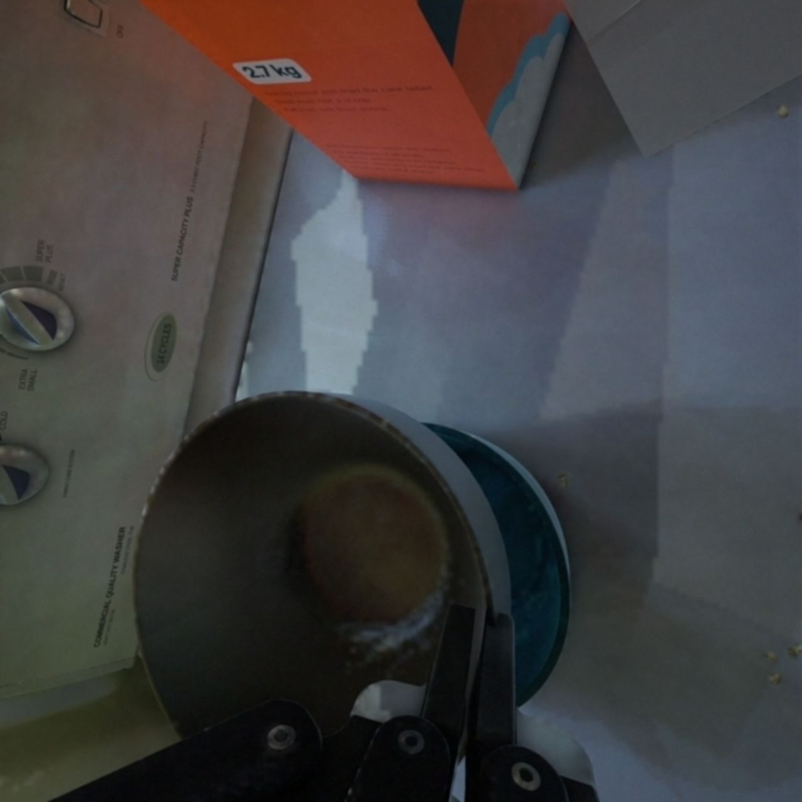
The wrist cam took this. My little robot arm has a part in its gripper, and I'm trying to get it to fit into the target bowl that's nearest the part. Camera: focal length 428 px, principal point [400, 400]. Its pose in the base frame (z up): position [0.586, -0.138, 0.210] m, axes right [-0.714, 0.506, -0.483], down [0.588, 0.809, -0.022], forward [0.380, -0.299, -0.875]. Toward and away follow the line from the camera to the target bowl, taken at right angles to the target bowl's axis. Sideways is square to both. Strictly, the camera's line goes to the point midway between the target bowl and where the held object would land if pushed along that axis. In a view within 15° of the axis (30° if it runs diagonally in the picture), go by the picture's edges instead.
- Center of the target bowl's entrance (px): [414, 568]
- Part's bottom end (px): [372, 544]
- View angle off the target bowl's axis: 33 degrees
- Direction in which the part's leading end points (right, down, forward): [0.35, 0.06, 0.93]
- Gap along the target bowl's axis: 6.4 mm
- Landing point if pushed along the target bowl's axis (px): [381, 539]
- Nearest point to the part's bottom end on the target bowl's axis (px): [406, 573]
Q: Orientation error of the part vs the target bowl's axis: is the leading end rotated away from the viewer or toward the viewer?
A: Away
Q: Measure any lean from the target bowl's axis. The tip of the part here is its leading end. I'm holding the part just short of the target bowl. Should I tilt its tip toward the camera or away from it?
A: Toward the camera.
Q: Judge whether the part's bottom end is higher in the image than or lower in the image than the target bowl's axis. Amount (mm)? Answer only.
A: 16.3 mm higher
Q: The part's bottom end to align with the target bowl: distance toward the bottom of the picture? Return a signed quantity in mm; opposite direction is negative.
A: 16.3
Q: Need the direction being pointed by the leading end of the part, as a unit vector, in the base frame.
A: [0.14, -0.06, -0.99]
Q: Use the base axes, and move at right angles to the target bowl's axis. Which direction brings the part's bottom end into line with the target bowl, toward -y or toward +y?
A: +y
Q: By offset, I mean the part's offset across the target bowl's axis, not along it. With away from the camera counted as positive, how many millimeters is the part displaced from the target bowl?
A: 7.8 mm
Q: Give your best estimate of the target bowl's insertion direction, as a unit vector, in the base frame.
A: [0.00, 0.00, -1.00]
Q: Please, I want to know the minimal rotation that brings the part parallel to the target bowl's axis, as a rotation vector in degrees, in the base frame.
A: [3, 8, 0]
